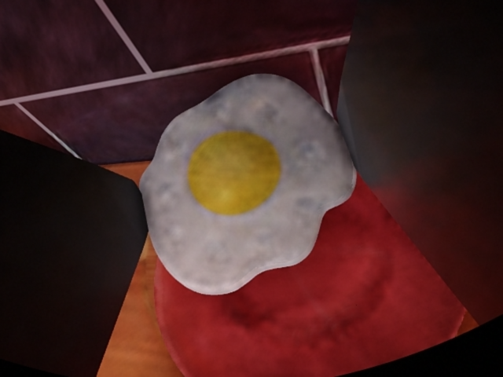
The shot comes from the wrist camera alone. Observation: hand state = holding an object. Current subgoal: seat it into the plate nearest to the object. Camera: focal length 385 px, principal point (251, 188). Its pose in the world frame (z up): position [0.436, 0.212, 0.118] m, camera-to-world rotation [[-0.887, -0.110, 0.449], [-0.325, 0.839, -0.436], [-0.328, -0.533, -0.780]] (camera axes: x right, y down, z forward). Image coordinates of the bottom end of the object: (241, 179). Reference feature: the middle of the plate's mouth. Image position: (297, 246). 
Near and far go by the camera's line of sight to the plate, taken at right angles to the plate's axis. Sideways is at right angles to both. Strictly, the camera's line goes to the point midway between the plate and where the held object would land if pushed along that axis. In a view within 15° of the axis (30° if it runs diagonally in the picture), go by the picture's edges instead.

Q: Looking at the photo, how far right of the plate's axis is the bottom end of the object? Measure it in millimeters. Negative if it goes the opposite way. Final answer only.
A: -4

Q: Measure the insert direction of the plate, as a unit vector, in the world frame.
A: [0.00, 0.00, -1.00]

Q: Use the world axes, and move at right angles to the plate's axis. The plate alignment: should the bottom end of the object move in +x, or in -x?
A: -x

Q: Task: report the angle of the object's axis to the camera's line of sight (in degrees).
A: 24°

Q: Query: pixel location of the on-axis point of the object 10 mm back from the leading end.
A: (231, 165)

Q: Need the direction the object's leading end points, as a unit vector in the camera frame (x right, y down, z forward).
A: [0.21, 0.31, 0.93]

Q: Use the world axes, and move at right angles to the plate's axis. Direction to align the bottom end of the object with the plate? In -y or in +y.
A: +y

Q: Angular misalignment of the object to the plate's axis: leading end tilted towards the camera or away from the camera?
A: Away

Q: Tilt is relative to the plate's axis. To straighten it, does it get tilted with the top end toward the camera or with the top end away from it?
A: Top away

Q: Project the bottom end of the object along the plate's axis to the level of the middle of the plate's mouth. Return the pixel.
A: (271, 227)

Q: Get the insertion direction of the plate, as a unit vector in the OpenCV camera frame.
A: [0.33, 0.53, 0.78]

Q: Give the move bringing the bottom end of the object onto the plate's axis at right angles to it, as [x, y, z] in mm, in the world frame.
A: [-10.3, 4.8, 0.0]

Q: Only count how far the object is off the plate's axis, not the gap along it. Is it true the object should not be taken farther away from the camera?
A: Yes
